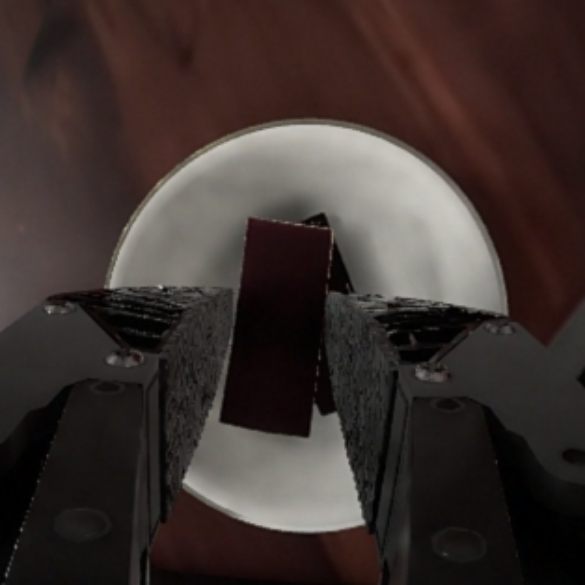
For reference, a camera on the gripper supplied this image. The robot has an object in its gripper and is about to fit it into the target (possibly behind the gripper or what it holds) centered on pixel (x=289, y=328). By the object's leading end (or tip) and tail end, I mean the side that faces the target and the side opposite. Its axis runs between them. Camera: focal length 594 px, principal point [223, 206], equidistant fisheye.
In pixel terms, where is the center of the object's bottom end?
[278, 326]
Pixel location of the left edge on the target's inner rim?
[114, 324]
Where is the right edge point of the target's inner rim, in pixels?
[491, 325]
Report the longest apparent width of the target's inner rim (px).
380 px
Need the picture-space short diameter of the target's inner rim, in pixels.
371 px
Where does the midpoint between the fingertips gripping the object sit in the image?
[279, 311]
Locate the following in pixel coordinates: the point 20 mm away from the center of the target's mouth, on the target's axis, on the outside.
[269, 334]
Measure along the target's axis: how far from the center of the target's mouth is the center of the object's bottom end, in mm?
Can't tell exactly when looking along the axis: roughly 0 to 15 mm. A side view would settle it.
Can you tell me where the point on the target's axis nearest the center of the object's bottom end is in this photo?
[282, 330]
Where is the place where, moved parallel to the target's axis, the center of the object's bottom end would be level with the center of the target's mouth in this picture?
[285, 324]
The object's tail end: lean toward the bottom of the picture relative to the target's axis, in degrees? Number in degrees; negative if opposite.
-7
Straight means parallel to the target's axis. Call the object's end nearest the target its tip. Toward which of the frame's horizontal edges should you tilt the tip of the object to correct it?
Toward the top edge
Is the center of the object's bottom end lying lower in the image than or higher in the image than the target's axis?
higher
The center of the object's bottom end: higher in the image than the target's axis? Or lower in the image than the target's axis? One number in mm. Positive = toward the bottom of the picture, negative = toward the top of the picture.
-1.0
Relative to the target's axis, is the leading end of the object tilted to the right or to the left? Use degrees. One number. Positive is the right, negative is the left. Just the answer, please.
-14
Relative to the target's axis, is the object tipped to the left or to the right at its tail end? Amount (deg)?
right, 14°
